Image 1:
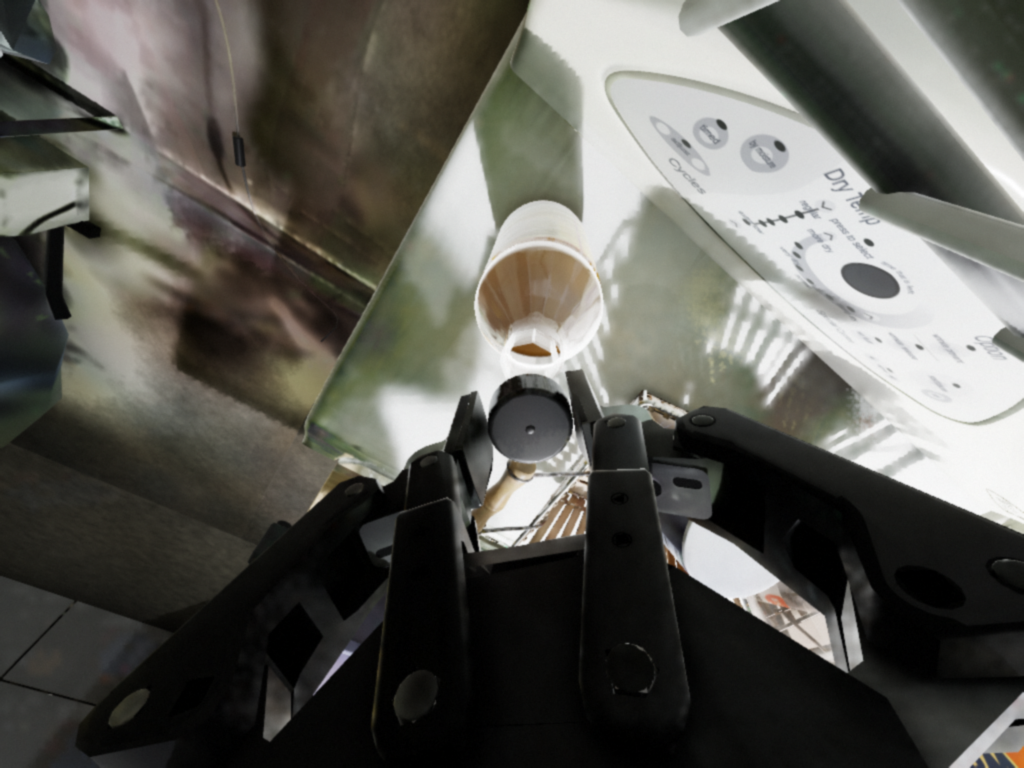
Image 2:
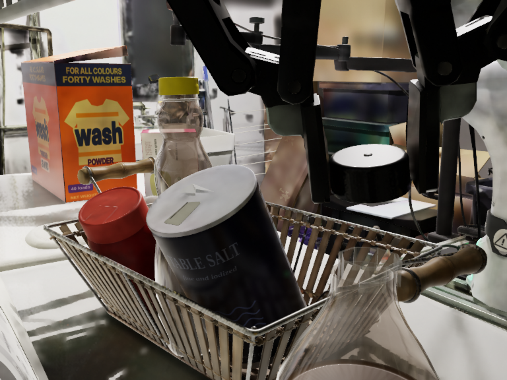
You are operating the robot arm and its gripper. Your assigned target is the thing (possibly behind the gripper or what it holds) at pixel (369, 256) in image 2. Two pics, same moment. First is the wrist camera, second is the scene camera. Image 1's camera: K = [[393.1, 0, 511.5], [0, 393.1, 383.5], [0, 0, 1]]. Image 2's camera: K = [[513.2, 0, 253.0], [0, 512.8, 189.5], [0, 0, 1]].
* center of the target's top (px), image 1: x=529, y=365
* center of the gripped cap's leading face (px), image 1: x=529, y=411
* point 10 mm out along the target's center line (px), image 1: x=527, y=379
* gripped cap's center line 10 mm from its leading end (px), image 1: x=529, y=424
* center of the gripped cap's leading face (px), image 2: x=370, y=187
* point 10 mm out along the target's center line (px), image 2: x=371, y=232
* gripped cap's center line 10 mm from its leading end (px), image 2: x=369, y=163
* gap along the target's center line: 27 mm
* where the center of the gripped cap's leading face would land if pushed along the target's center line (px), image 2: x=366, y=254
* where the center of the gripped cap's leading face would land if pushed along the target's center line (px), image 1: x=532, y=370
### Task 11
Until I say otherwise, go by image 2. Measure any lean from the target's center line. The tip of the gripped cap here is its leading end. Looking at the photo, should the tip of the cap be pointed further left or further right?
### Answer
It should be pointed further left.
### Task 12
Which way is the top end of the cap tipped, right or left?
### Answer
It's tipped left.
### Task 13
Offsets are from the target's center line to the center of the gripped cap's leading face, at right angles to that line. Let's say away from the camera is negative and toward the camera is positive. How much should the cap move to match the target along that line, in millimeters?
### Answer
+3 mm
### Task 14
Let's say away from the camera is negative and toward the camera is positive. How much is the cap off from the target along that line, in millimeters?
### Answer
-3 mm
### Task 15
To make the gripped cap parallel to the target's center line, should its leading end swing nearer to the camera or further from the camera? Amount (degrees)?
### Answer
10.3 degrees nearer
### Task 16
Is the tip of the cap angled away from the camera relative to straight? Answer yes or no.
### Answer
yes
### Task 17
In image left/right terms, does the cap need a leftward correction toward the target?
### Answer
No
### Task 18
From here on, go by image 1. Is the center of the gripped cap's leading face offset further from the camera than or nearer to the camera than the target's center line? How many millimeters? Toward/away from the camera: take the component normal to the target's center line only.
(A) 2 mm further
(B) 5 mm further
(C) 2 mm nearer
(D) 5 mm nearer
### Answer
A
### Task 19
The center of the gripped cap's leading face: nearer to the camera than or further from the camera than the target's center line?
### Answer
further
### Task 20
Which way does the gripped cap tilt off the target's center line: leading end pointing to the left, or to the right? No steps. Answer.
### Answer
left
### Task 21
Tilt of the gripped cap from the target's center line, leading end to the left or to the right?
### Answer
left
